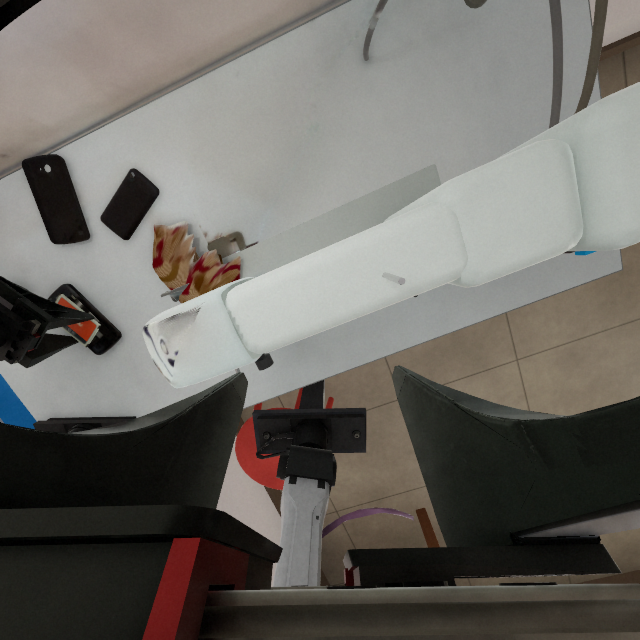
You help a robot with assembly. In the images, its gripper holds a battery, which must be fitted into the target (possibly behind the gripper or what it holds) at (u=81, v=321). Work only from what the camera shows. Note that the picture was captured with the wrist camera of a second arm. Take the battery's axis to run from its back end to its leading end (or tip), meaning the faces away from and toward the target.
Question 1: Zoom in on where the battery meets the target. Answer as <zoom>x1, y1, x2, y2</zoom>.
<zoom>0, 240, 130, 370</zoom>
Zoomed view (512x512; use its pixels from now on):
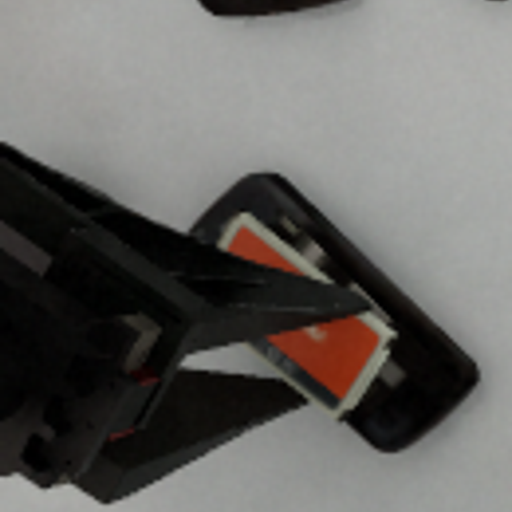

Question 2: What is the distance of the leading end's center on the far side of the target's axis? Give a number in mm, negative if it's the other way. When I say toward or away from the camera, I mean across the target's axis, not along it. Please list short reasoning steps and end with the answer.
Leading end at [296, 316], target at [320, 321]
Gap along the axis ≈ 6.9 mm
Pushed straight in, it lands at [310, 313]
Its miss has a component of 5.2 px to the far side
Scale that way ≈ 1.95 px/mm
Offset = 5.2 / 1.95 = 2.7 mm
Final answer: 2.7

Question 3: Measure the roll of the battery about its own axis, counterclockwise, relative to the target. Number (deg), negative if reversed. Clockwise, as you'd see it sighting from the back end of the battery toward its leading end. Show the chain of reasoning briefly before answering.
Across its leading end, its midline runs from [218, 254] to [372, 378]
Matched to the target, that would run from [227, 242] to [363, 390]
So it's rolled about 10° counterclockwise
Final answer: 10

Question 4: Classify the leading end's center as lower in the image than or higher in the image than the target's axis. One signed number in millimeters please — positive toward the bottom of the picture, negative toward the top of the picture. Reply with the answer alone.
-4.8
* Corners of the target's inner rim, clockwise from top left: [280, 209], [433, 355], [358, 427], [207, 286]
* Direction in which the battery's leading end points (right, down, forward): [0.10, -0.20, 0.98]
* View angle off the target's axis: 48°
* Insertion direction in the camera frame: [0.03, -0.26, 0.97]
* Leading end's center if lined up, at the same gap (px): [306, 325]
